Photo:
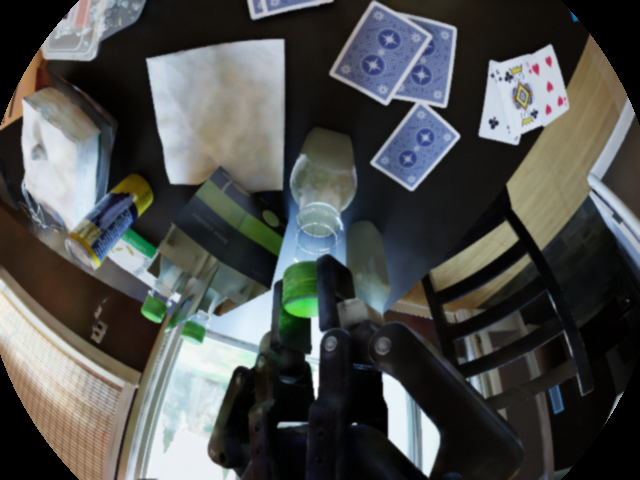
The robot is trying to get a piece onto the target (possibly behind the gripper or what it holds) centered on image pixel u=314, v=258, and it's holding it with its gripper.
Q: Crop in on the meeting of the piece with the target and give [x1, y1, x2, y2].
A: [260, 240, 360, 340]
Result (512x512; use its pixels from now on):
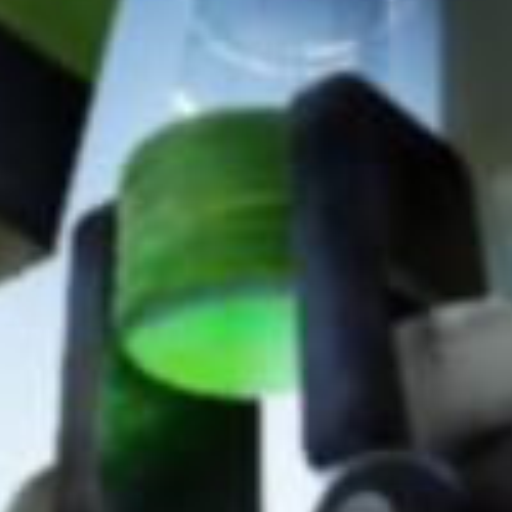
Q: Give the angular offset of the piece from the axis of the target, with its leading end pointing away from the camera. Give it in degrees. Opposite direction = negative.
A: -3
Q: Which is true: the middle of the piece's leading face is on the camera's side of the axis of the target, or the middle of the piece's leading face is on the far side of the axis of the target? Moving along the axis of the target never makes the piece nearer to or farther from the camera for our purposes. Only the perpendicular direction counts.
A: far side
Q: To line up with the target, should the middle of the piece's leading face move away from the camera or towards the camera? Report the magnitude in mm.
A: 9.9 mm towards
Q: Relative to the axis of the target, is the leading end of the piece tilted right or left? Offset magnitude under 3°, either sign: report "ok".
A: left
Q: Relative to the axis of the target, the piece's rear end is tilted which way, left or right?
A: right
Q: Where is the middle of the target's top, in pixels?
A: [277, 93]
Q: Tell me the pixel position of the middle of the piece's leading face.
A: [249, 185]
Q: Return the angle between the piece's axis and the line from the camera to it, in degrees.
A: 55
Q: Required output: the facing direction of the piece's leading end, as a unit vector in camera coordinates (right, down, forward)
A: [-0.06, -0.72, 0.69]
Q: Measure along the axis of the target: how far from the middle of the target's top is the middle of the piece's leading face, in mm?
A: 3.5 mm
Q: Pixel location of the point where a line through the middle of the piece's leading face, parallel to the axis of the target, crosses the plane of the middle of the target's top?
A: [252, 157]
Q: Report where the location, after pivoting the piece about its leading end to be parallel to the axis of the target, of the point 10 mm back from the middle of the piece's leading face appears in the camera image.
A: [238, 267]
